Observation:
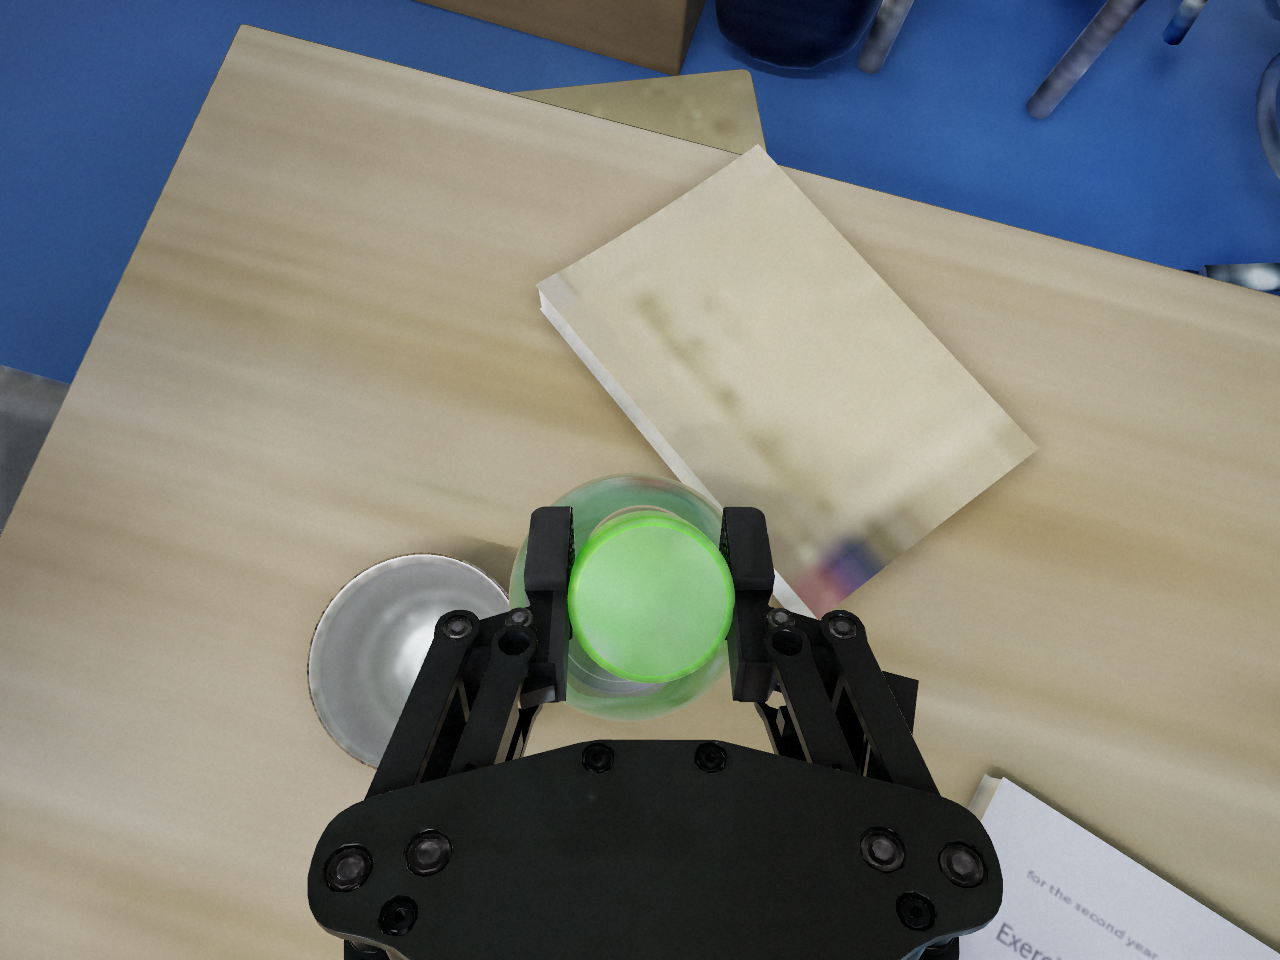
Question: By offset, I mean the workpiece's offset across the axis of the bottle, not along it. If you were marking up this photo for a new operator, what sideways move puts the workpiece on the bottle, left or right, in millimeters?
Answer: Left, 0.6 mm
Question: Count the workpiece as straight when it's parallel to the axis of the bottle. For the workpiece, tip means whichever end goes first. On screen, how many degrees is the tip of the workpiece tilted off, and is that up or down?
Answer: 14°, up
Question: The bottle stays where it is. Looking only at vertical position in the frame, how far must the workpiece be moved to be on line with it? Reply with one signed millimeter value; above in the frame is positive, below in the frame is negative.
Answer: +5.4 mm
